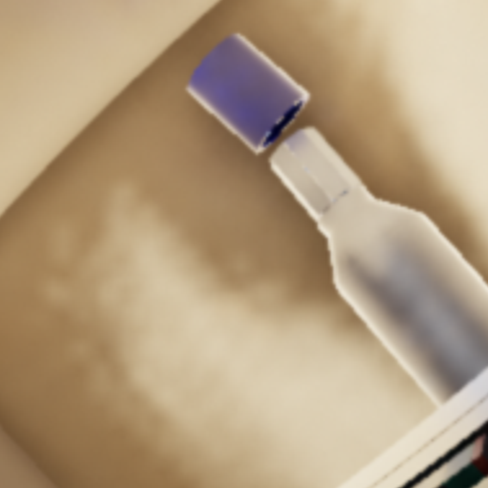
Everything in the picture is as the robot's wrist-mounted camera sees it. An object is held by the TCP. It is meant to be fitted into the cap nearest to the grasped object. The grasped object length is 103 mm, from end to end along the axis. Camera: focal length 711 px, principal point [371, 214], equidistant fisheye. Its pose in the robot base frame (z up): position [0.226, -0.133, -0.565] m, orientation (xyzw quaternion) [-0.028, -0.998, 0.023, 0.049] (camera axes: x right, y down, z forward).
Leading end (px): [292, 147]
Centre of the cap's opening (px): [282, 123]
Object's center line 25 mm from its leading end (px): [359, 225]
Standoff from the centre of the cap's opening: 4.8 mm
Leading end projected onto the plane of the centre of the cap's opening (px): [277, 134]
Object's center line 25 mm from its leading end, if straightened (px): [371, 217]
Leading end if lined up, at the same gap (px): [298, 137]
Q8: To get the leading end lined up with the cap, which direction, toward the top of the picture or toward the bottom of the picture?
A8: Up
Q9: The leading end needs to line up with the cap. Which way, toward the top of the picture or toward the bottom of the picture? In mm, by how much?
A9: 2.6 mm up
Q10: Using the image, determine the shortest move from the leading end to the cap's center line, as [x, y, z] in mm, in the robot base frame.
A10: [-1.5, -1.5, 5.2]
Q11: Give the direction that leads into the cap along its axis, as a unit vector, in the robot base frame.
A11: [0.71, -0.70, 0.00]
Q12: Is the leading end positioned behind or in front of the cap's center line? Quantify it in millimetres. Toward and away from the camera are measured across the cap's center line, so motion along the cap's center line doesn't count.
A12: Can't tell exactly from this view: probably between 7.0 mm in front and 11.0 mm behind. A closer look or another angle would help.
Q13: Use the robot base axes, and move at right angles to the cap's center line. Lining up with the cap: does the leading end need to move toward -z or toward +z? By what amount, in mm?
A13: Can't tell exactly from this view: somewhere between 6.0 mm -z and 9.0 mm +z. I'd look again from closer, or from another side.
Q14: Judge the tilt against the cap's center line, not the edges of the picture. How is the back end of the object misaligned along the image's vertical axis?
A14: Tilted down
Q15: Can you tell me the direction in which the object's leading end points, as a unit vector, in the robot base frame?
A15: [0.58, -0.78, -0.24]
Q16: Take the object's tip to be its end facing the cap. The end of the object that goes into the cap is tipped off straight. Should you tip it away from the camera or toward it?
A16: toward
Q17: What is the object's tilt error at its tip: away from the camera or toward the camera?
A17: The tip is off by 15° away from the camera.
